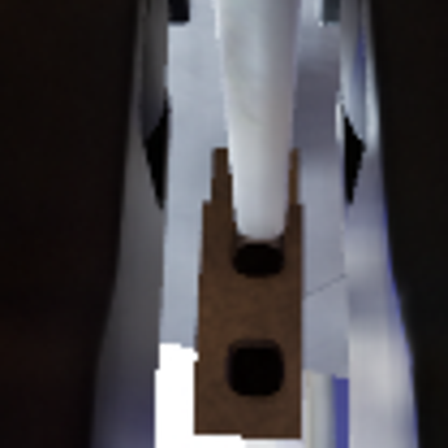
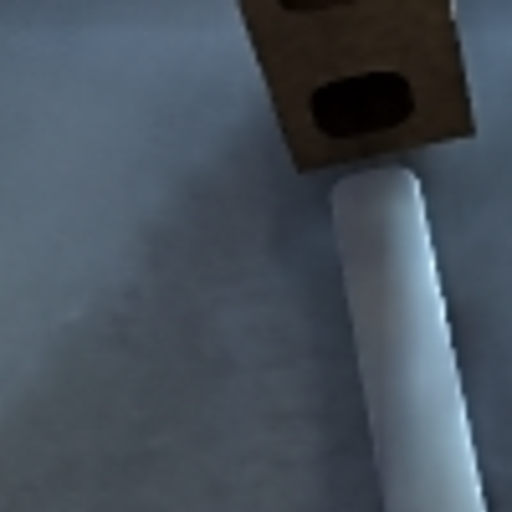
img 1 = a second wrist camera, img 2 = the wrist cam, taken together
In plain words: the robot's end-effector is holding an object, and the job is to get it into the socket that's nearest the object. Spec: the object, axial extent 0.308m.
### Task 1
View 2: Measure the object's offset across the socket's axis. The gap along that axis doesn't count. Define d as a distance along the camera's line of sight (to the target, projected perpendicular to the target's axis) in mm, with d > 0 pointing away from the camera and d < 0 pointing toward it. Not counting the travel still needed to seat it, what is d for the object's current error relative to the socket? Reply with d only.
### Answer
5.3
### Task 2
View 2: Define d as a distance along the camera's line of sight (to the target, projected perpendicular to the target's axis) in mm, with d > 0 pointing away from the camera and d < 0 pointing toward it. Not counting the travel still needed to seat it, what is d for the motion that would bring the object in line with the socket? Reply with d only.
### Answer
-5.3
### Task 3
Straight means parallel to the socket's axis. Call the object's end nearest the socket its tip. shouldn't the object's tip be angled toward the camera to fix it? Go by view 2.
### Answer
no
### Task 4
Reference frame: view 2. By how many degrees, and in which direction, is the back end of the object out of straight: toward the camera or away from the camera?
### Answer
6°, away from the camera
